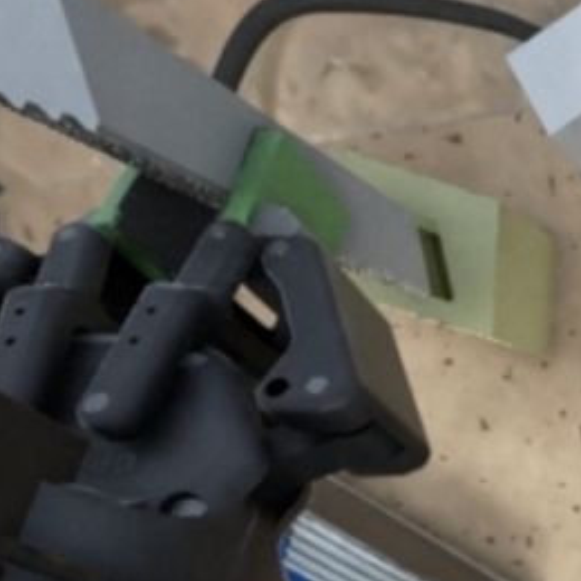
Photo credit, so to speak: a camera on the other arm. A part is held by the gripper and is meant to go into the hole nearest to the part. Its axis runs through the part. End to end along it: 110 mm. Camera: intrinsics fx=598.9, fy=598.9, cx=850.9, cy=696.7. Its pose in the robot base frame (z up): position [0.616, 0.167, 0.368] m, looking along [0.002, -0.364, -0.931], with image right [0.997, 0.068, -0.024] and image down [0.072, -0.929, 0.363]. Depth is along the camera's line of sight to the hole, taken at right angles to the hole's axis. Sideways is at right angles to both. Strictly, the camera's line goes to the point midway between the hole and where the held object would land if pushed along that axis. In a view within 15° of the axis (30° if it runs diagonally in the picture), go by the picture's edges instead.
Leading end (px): (385, 245)
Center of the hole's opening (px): (409, 251)
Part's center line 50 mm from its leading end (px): (266, 178)
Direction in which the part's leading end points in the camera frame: [0.01, -0.30, 0.96]
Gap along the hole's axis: 19.5 mm
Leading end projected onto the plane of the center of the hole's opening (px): (420, 261)

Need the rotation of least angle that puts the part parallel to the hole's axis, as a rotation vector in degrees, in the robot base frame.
[4, -1, 0]

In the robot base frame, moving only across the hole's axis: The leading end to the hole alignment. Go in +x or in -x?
-x

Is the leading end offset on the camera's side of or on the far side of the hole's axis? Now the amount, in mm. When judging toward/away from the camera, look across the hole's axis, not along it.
Camera's side, 4.6 mm

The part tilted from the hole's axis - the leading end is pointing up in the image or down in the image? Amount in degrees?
Down, 4 deg

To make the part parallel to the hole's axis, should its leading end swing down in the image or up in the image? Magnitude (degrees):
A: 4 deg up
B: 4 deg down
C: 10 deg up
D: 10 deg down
A
